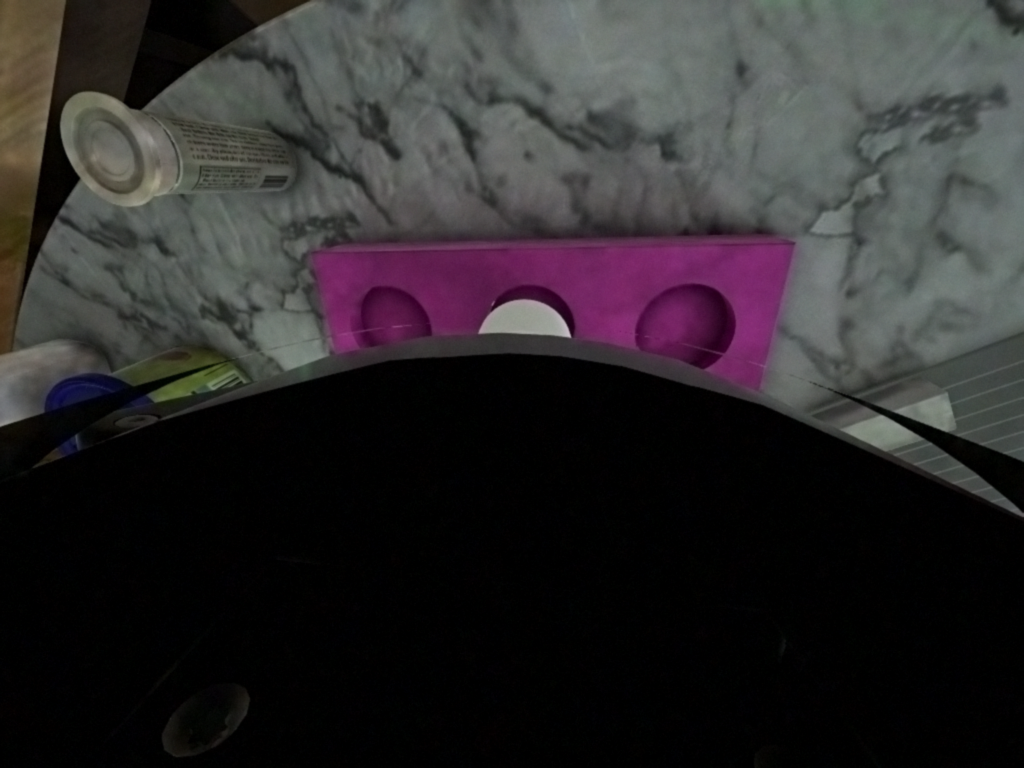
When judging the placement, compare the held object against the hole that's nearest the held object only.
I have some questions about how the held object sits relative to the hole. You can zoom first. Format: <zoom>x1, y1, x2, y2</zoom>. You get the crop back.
<zoom>440, 220, 640, 420</zoom>
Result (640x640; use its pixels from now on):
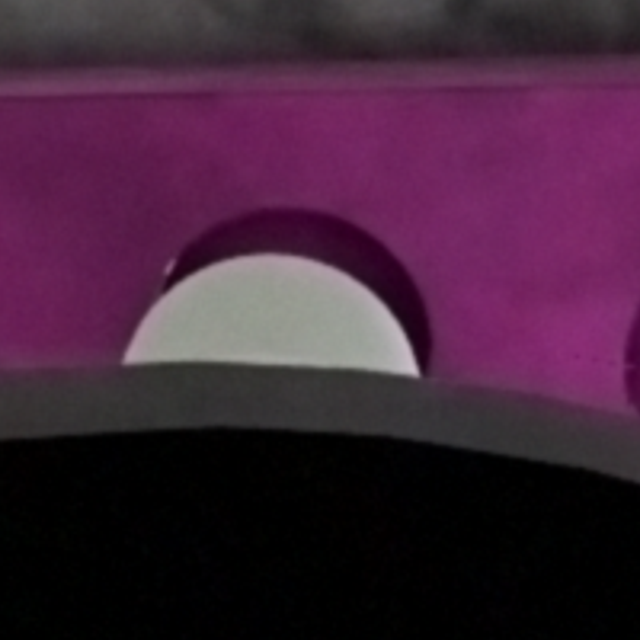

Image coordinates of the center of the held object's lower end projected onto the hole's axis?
(273, 389)

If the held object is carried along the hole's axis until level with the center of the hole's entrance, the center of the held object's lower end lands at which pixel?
(282, 363)

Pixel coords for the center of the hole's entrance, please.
(286, 352)

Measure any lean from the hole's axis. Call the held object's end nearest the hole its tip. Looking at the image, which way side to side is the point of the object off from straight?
Left

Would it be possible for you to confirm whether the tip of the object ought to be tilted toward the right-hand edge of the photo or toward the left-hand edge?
It ought to be tilted toward the right-hand edge.

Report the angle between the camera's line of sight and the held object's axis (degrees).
21

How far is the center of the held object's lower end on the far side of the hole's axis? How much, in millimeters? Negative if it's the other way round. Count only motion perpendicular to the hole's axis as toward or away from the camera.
1.9

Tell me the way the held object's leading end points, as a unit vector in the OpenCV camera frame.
[0.05, -0.44, 0.90]

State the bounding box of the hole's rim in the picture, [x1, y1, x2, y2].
[145, 206, 431, 484]

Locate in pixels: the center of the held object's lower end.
(269, 401)
